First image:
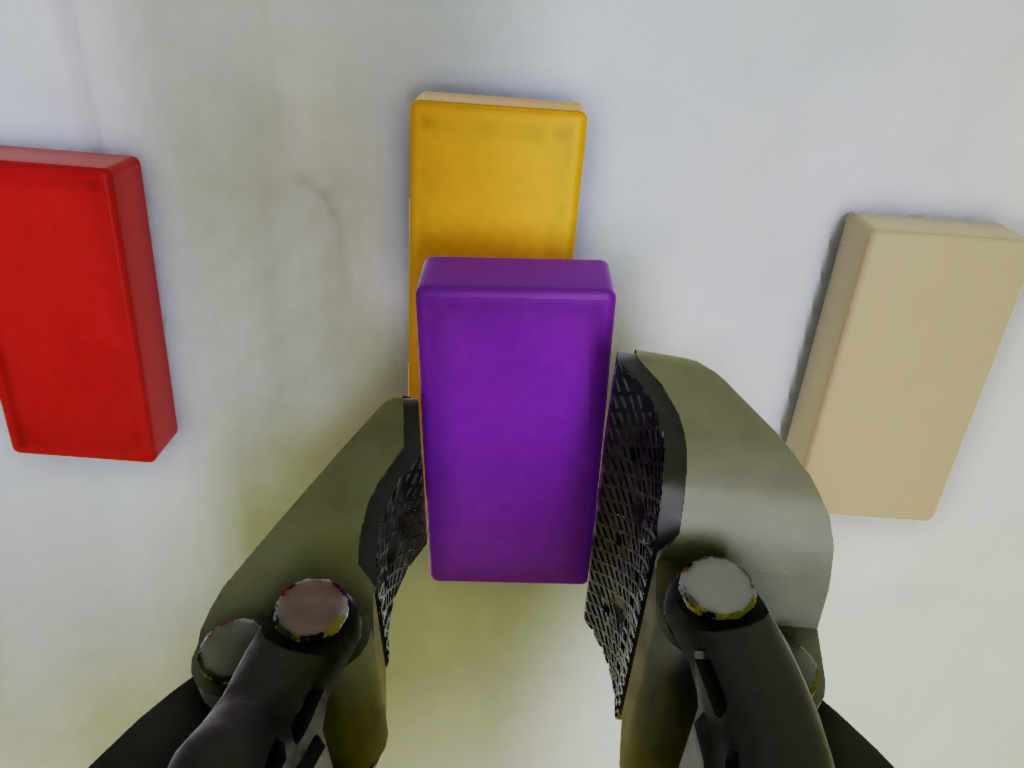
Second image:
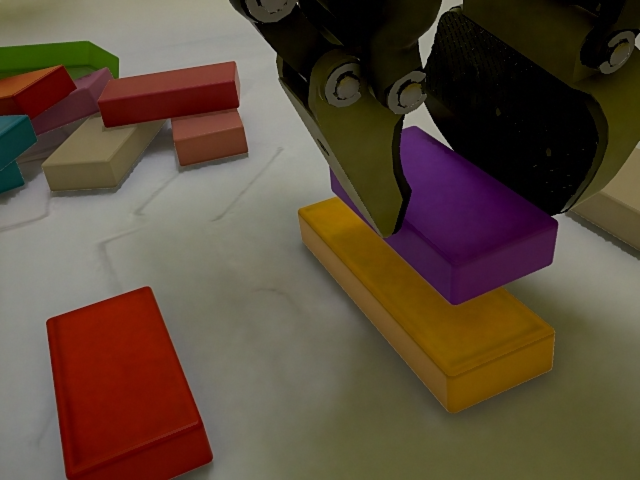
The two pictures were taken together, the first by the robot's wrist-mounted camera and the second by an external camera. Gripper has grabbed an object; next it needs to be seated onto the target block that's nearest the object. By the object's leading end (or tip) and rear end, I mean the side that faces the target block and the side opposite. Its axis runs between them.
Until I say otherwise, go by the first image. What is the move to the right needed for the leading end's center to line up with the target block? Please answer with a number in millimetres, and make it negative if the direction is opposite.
-6
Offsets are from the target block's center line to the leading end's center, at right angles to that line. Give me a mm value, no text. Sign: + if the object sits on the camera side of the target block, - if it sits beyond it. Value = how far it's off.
-5
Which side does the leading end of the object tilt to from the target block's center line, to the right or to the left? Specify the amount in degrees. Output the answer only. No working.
1° left
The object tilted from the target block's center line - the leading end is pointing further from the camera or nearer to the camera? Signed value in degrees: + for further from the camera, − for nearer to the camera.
-5
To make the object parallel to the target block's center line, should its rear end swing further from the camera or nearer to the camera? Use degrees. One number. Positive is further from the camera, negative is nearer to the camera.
-5
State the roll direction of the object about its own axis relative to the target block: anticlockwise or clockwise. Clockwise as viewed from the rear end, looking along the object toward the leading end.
Anticlockwise
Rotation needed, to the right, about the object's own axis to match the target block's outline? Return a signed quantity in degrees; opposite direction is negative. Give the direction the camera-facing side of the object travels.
3
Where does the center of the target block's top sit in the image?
(485, 356)
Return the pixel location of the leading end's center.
(513, 412)
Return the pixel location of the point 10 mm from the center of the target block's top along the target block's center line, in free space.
(482, 380)
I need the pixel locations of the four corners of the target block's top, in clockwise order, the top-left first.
(407, 98), (590, 111), (544, 550), (405, 541)
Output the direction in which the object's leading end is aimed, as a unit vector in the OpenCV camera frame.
[0.02, -0.53, 0.85]
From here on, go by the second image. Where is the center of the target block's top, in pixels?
(404, 258)
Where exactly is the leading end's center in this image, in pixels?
(431, 224)
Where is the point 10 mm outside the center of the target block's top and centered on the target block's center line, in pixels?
(402, 227)
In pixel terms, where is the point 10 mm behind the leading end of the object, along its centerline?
(432, 192)
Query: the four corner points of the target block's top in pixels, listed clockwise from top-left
(294, 208), (376, 181), (560, 329), (449, 377)
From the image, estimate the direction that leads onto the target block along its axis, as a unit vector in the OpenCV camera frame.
[0.13, 0.84, 0.53]
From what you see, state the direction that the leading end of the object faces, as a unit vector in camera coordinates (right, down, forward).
[0.08, 0.80, 0.59]
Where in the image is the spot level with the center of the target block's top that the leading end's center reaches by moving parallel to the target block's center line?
(433, 260)
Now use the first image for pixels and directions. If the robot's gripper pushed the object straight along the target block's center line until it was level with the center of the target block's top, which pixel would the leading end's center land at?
(514, 382)
